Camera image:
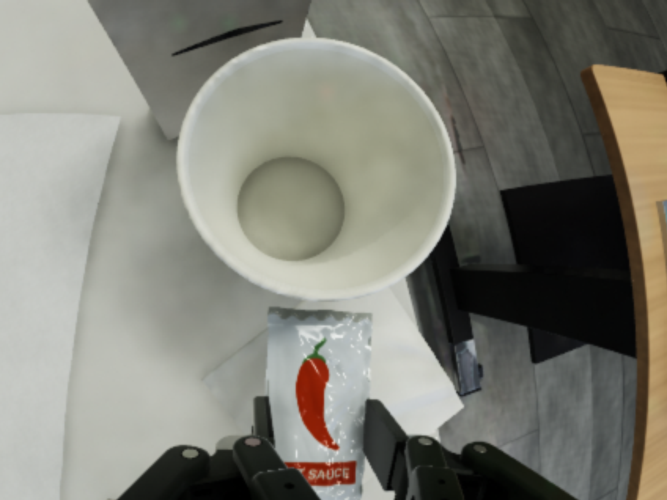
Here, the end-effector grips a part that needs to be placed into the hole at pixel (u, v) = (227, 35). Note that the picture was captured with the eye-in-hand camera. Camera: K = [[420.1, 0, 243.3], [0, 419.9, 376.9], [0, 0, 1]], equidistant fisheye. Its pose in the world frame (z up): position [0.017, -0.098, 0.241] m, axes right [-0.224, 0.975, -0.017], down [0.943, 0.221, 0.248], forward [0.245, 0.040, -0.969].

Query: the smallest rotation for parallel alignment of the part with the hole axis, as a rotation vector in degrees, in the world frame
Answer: [-6, 9, 23]

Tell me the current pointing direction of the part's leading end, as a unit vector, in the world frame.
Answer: [-0.97, -0.19, -0.18]

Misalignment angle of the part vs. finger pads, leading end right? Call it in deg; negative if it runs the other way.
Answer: 1

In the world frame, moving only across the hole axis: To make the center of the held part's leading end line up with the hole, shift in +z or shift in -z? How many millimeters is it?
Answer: +z, 20 mm

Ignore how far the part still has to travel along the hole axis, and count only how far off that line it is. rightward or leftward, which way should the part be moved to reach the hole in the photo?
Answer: rightward

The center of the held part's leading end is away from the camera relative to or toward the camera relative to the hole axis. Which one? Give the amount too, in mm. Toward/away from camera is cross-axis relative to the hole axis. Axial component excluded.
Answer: Away, 19 mm

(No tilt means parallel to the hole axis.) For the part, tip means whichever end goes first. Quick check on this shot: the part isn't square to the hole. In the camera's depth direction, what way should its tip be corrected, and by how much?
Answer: Toward the camera, 14°

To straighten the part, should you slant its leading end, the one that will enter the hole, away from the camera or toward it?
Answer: toward

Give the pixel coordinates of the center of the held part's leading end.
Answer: (321, 309)

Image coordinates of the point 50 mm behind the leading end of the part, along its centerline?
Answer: (316, 431)

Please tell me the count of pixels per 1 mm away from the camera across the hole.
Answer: 1.2

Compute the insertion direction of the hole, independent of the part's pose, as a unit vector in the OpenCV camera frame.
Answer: [-0.36, -0.90, -0.23]

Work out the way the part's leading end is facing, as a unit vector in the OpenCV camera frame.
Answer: [0.03, -1.00, -0.07]

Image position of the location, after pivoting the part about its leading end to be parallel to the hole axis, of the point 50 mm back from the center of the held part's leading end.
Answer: (358, 417)

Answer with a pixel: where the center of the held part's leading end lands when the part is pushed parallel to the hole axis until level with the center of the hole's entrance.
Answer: (219, 62)
